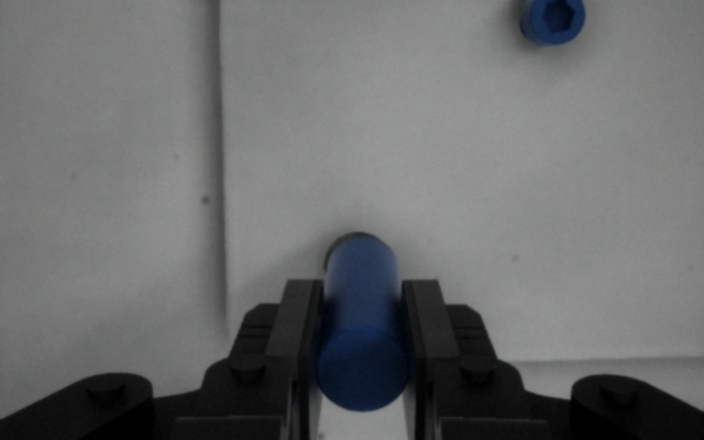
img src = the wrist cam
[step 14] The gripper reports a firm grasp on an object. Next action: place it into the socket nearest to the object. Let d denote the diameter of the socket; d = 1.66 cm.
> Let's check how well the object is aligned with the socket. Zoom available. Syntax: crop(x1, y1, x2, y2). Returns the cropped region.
crop(260, 140, 520, 400)
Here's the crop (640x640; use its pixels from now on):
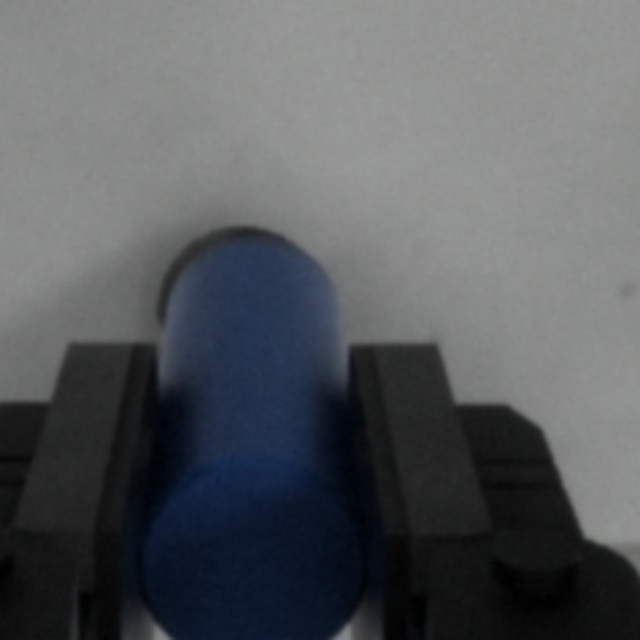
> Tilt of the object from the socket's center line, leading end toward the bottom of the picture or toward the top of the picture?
Up
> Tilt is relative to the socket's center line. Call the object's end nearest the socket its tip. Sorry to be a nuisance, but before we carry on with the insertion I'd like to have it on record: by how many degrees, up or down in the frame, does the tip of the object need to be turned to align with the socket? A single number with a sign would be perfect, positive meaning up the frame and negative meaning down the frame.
-9°
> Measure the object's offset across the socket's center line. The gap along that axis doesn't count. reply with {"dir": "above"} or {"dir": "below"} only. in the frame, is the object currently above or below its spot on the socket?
{"dir": "above"}
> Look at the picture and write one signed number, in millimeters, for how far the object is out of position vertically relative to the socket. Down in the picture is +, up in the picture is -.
-2 mm
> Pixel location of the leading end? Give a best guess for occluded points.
(254, 317)
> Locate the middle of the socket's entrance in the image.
(241, 310)
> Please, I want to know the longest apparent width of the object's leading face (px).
173 px
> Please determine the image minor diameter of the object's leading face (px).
162 px
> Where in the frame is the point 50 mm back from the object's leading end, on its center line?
(252, 565)
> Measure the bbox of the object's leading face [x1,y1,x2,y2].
[168, 234, 340, 397]
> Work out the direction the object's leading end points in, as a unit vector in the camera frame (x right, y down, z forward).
[0.01, -0.28, 0.96]
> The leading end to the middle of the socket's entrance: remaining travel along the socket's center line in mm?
Hard to tell when looking along the axis: about 6 to 27 mm. A look from the side would help.
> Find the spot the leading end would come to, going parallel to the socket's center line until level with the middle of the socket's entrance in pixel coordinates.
(240, 291)
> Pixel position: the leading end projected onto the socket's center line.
(254, 337)
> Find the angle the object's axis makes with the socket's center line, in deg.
11°
